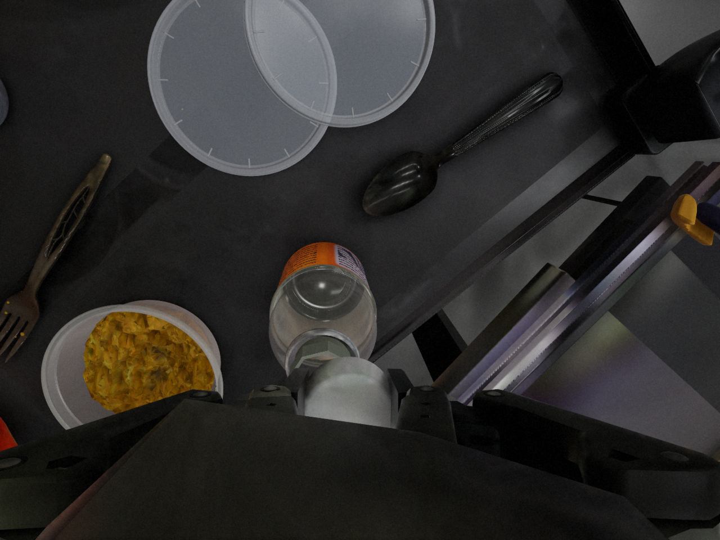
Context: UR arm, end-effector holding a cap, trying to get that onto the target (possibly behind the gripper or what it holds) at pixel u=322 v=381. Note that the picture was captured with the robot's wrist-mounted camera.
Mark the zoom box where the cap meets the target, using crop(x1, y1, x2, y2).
crop(270, 320, 460, 510)
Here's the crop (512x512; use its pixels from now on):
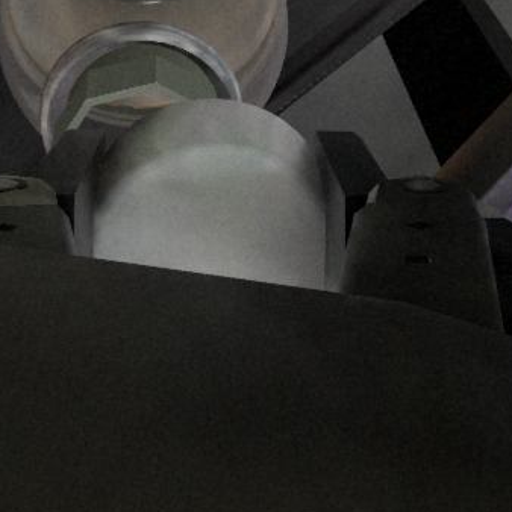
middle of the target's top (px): (142, 164)
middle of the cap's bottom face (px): (209, 204)
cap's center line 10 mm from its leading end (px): (211, 245)
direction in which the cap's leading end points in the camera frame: [-0.05, -0.28, 0.96]
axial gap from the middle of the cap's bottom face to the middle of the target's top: 15 mm
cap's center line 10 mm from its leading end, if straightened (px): (212, 244)
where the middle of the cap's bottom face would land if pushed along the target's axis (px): (205, 149)
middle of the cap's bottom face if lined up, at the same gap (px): (141, 220)
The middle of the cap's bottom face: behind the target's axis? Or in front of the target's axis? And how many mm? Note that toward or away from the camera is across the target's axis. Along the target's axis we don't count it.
2 mm in front
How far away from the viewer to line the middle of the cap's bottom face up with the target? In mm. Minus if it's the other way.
2
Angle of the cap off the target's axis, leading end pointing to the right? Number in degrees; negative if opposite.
1
